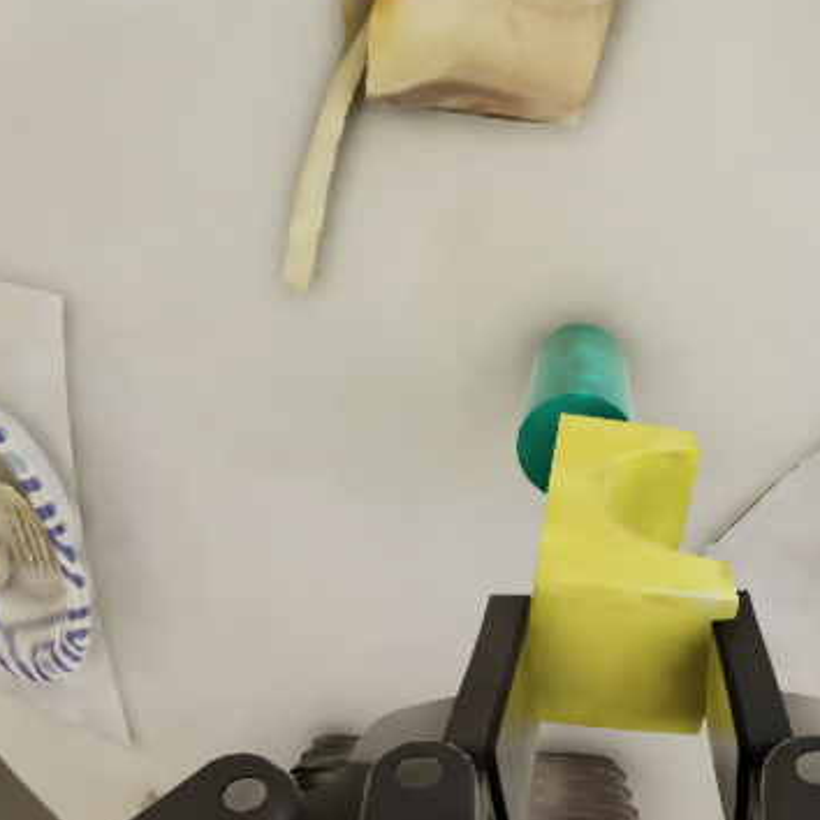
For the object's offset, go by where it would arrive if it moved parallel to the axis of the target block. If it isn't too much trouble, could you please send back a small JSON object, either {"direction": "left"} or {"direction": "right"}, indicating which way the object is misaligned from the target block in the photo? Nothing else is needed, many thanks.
{"direction": "right"}
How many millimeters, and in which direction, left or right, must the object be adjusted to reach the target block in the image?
9 mm, left
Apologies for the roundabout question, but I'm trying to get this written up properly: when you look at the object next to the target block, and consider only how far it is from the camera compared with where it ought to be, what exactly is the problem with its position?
It's too far from the camera
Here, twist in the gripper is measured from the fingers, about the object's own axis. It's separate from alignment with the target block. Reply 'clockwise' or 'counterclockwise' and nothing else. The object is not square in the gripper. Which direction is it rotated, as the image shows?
clockwise
